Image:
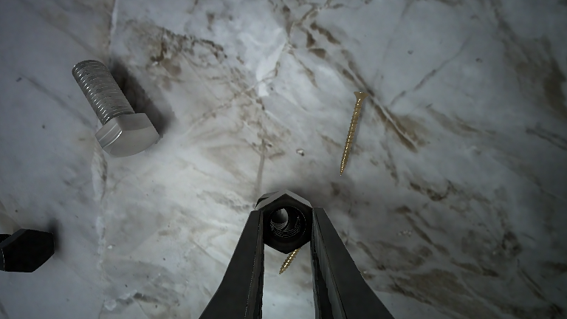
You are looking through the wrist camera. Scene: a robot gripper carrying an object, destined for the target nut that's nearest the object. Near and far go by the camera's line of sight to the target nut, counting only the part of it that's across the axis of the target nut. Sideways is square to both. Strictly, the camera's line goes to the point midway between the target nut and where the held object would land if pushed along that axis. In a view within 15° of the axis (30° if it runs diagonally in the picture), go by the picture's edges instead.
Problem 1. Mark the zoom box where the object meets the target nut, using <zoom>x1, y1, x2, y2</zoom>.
<zoom>200, 120, 350, 270</zoom>
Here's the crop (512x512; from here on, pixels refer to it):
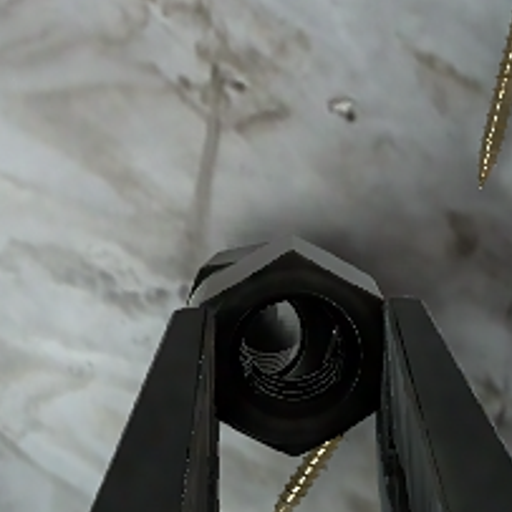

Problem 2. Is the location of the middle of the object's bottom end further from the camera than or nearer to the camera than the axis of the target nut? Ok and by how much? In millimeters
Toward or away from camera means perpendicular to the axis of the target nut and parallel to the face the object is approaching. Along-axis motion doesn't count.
7 mm nearer

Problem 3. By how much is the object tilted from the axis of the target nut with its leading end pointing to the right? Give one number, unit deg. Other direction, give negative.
-9

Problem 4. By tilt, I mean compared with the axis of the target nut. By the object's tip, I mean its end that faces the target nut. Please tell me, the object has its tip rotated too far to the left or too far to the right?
Too far to the left.

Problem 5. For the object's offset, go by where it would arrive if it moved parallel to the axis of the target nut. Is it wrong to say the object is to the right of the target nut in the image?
No

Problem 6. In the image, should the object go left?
Yes

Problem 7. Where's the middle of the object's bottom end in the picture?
(290, 325)

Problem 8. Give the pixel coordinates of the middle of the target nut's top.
(253, 334)

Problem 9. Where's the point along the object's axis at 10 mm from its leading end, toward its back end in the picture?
(292, 352)

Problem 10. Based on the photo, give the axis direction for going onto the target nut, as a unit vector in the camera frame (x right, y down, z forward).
[0.15, -0.07, 0.99]

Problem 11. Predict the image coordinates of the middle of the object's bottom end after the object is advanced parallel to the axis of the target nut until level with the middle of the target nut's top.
(300, 304)
